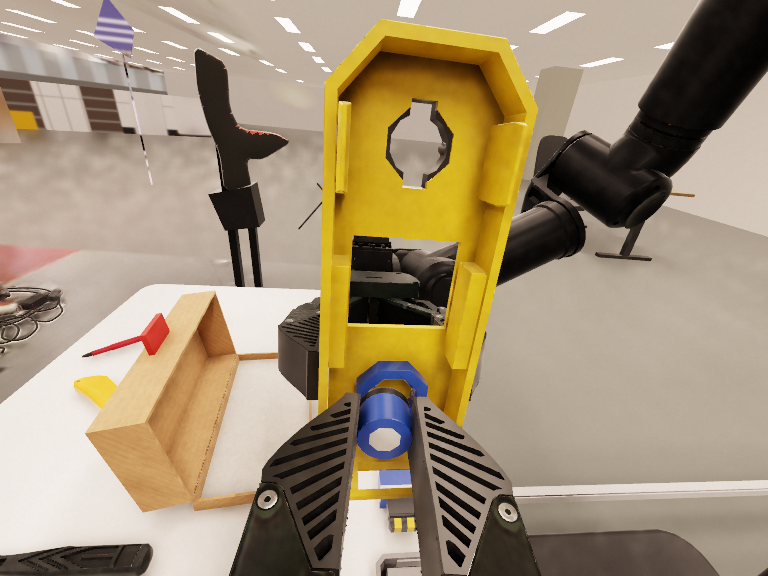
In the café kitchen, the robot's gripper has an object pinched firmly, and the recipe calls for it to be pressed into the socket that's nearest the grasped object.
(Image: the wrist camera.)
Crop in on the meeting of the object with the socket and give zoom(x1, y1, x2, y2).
zoom(290, 300, 440, 450)
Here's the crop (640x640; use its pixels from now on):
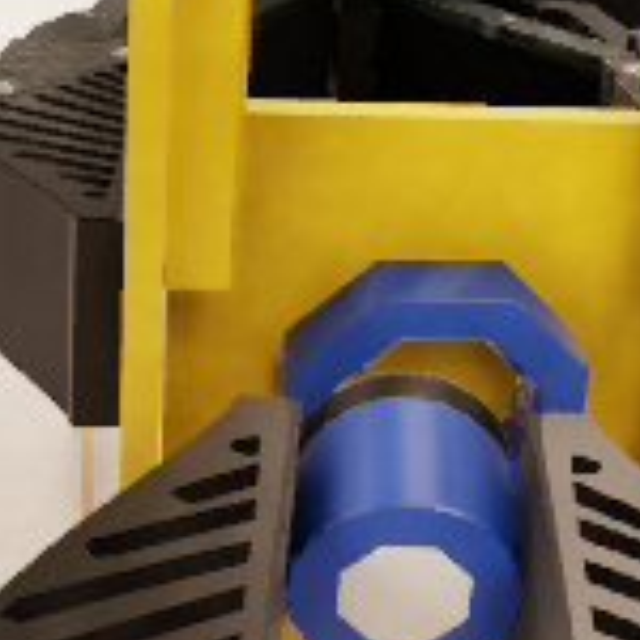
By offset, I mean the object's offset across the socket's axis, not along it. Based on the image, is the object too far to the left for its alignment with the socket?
Yes
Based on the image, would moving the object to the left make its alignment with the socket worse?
Yes
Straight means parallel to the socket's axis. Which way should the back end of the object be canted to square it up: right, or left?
It should be canted right.
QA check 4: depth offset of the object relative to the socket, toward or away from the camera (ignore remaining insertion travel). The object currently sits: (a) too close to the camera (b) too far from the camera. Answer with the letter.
a
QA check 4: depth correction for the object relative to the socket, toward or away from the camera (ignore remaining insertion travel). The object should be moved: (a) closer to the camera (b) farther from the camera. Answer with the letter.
b
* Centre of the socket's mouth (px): (433,426)
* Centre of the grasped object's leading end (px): (401,442)
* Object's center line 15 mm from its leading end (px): (403,557)
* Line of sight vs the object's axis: 43°
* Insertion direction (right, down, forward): [-0.11, -0.38, 0.92]
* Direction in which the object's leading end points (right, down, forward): [-0.02, -0.39, 0.92]
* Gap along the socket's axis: 15.7 mm
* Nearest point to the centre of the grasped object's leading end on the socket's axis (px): (453,527)
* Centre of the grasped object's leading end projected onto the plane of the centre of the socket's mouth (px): (385,345)
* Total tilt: 6°
